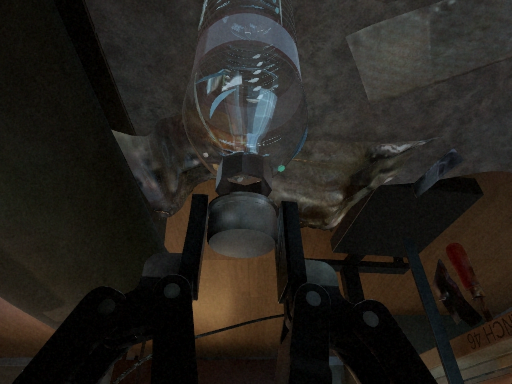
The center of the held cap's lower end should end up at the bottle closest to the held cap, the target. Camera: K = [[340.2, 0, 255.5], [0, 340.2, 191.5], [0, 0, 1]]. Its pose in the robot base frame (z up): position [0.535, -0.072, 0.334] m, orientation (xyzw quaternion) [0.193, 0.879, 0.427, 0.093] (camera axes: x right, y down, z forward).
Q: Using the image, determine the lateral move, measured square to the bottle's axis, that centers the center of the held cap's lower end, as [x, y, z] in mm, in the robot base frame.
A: [-2.0, -3.8, 0.0]
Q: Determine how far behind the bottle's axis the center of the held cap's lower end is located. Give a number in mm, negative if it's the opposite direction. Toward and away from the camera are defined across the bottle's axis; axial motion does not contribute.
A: 4.3
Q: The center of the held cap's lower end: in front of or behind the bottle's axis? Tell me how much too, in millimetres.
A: behind, 4.3 mm
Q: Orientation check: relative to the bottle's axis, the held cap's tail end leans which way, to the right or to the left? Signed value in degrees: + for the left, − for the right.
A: 0.3
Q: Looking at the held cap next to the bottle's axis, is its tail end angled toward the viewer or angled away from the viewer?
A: away
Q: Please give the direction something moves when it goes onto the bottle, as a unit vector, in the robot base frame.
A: [0.00, 0.00, -1.00]
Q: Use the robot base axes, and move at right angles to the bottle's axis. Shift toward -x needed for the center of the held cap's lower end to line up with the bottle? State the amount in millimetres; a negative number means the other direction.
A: 2.0
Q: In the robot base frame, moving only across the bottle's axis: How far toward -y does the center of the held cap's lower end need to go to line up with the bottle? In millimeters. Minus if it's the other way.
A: 3.8
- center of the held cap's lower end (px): (243, 211)
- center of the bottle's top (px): (243, 190)
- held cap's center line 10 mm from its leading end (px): (242, 232)
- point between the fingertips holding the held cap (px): (242, 210)
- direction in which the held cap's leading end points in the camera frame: [0.01, -0.83, 0.56]
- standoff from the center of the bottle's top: 7.7 mm
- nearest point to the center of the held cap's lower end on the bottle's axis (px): (243, 205)
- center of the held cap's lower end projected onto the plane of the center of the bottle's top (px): (243, 196)
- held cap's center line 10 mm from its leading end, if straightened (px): (242, 231)
